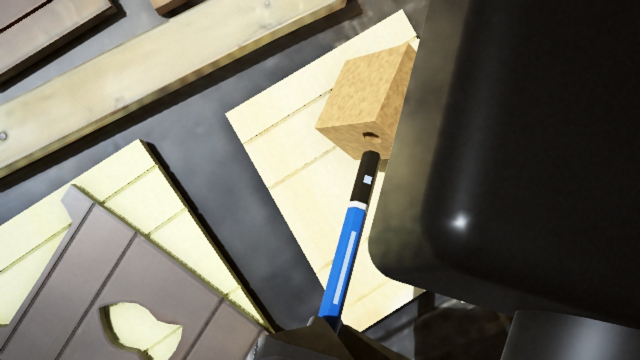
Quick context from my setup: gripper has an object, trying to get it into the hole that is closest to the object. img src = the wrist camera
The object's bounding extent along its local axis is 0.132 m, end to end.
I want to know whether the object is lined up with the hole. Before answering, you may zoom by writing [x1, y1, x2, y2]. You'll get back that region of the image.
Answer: [320, 120, 430, 230]
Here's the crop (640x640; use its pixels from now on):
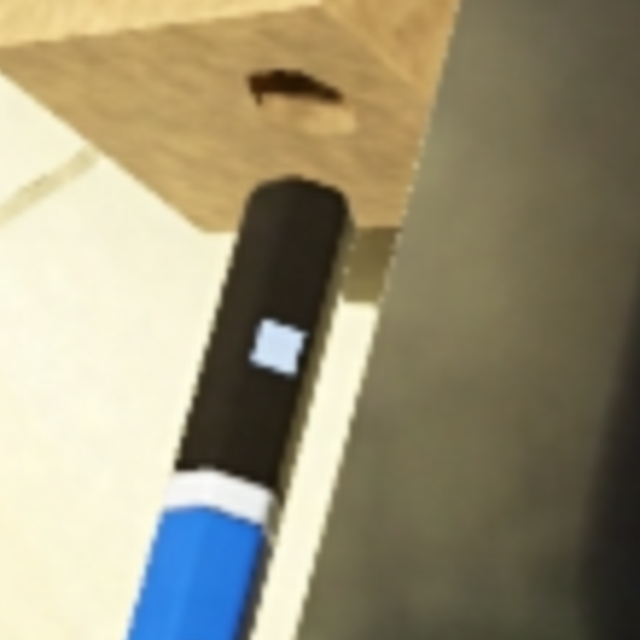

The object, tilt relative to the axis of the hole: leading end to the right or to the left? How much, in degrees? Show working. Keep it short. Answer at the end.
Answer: Leading end at [307, 190]
30 mm back along its center line: [201, 591]
If it were straight, that would be at [143, 579]
The difference has a component of 57.9 px to the right
At about 15.3 px/mm, that's 57.9 / 15.3 = 3.8 mm
Its back end leans asin(3.8 / 30) = 7° that way, so its leading end points to the left
So: 7° left

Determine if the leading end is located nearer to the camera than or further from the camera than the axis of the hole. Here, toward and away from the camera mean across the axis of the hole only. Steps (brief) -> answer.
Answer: Leading end at [307, 190], hole at [302, 101]
Gap along the axis ≈ 8.9 mm
Pushed straight in, it lands at [353, 81]
Its miss has a component of 38.2 px nearer to the camera
Scale that way ≈ 5.87 px/mm
Offset = 38.2 / 5.87 = 6.5 mm
So: Nearer

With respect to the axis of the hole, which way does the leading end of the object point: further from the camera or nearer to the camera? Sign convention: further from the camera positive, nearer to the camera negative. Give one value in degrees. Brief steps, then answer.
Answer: If it were straight, the object would be seen about 68° from end-on
It's seen about 64° from end-on
Its back end leans 68 - 64 = 4° nearer to the camera, so its leading end points further from the camera
So: 4

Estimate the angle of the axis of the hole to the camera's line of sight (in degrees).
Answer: 66

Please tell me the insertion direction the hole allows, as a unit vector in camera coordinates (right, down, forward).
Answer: [0.39, -0.87, 0.29]
